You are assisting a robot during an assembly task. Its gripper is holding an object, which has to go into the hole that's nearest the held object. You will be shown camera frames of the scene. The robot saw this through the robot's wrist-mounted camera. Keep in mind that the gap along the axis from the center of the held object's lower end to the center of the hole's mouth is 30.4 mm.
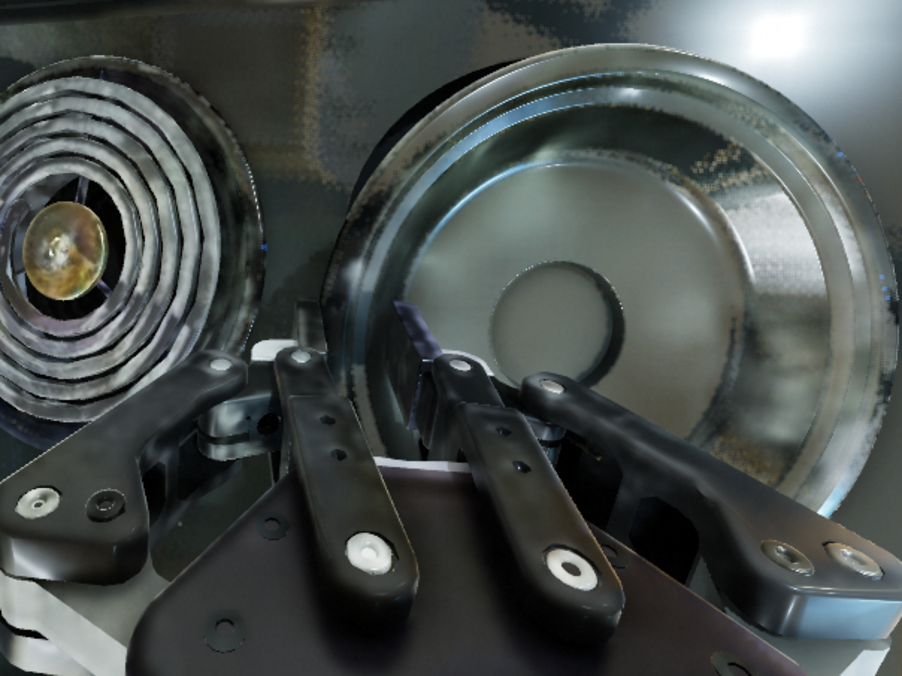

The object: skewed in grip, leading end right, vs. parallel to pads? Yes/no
no
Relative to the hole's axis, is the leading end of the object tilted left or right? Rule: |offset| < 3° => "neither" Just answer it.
left
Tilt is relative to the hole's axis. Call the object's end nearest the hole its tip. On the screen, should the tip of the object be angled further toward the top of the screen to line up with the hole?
No
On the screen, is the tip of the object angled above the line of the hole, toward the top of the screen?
Yes
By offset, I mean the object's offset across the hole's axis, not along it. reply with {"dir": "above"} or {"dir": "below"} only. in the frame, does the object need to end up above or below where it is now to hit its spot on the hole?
{"dir": "above"}
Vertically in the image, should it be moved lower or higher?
Higher
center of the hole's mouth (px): [538, 246]
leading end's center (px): [549, 327]
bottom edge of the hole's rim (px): [547, 449]
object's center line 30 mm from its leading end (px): [603, 352]
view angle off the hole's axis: 10°
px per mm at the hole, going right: 2.6
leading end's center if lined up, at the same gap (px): [551, 241]
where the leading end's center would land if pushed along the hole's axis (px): [536, 321]
